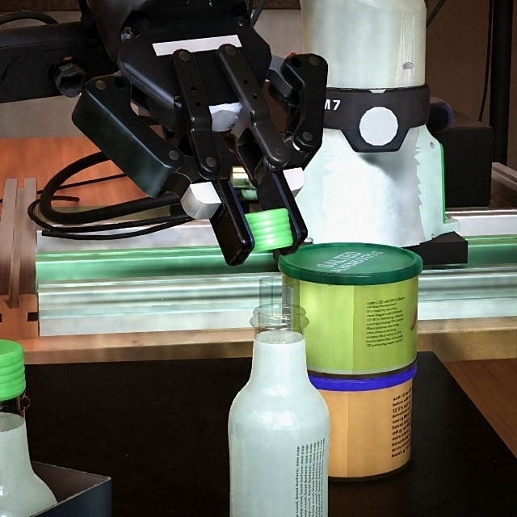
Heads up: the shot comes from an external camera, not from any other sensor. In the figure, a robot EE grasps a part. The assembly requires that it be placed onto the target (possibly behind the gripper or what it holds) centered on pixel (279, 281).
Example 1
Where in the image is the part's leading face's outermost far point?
(267, 247)
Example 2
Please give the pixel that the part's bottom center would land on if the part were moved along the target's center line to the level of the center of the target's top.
(266, 276)
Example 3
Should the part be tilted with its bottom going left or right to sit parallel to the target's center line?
Left
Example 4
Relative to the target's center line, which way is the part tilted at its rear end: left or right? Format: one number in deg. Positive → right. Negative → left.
-9
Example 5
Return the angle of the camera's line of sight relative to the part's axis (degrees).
88
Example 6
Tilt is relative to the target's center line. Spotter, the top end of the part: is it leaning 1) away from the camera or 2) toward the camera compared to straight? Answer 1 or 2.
1
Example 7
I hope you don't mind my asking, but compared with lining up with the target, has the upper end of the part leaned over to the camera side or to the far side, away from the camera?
Far side
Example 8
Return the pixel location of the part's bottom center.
(266, 248)
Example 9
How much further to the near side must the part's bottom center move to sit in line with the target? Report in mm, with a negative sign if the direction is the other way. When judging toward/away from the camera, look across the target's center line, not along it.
7.9
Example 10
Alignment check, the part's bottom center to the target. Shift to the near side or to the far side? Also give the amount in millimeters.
7.9 mm to the near side
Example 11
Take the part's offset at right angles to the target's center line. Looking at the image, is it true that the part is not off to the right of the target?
Yes
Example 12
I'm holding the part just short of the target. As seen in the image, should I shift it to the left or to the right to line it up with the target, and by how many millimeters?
To the right, 5.9 mm
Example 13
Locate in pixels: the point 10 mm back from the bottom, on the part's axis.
(263, 228)
